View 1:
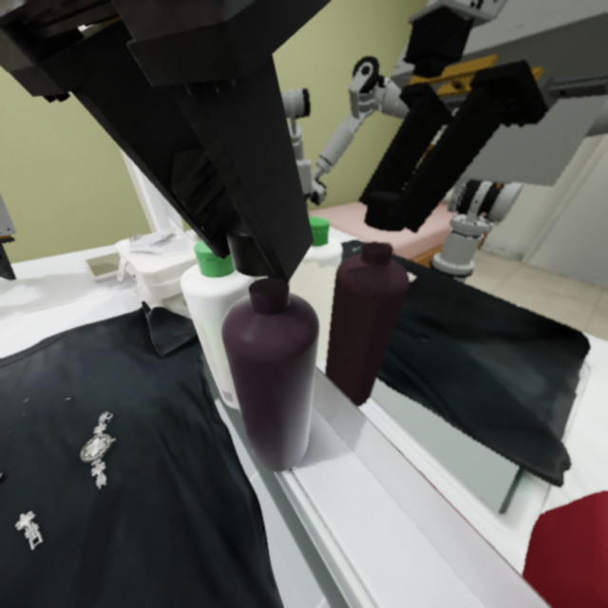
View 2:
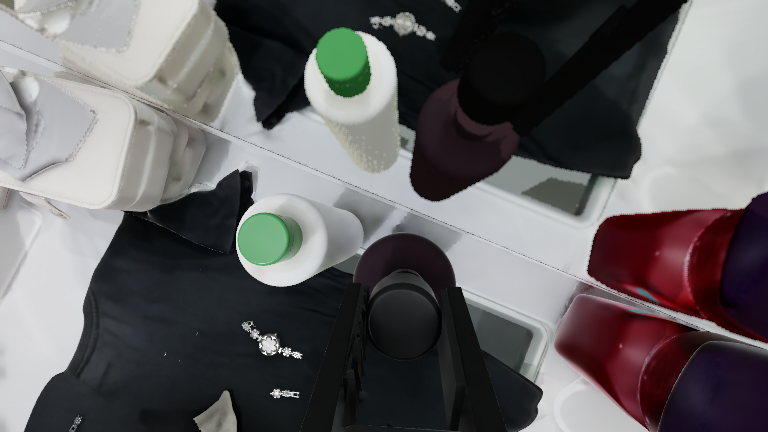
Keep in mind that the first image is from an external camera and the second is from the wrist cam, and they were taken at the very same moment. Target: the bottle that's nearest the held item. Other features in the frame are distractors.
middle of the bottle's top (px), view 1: (269, 287)
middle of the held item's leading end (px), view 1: (263, 261)
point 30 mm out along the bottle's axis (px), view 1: (265, 243)
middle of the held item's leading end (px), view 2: (402, 305)
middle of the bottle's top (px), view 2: (404, 294)
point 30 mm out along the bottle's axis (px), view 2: (406, 308)
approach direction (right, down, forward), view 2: [0.05, 0.05, 1.00]
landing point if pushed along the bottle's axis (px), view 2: (402, 297)
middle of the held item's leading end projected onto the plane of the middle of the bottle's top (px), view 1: (265, 288)
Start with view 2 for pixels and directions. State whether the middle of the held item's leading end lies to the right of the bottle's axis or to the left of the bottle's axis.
left
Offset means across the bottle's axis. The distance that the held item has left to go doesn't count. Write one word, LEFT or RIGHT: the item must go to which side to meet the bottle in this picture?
RIGHT
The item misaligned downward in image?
Yes
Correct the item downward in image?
No
